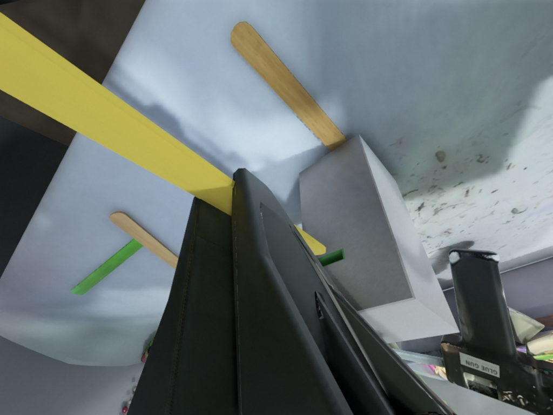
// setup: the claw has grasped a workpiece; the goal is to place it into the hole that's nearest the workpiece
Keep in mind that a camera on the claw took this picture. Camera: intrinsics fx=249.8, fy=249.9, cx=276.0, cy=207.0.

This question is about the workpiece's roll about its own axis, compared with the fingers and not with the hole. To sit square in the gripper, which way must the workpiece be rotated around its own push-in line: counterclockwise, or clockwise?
It must be rotated counterclockwise, by 17 degrees.
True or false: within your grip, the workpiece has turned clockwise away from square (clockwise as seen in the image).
True
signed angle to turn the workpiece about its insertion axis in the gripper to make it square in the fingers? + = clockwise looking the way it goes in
-17°
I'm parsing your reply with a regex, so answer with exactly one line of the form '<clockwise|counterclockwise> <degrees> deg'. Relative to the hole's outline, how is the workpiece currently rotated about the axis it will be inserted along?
clockwise 12 deg
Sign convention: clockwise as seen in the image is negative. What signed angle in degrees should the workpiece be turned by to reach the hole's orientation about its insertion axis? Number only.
12
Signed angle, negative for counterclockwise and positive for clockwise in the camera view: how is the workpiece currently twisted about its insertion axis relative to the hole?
12°
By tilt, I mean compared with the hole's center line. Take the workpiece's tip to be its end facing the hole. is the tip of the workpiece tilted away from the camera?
yes
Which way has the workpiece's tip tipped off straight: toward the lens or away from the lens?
Away from the lens, by 12°.
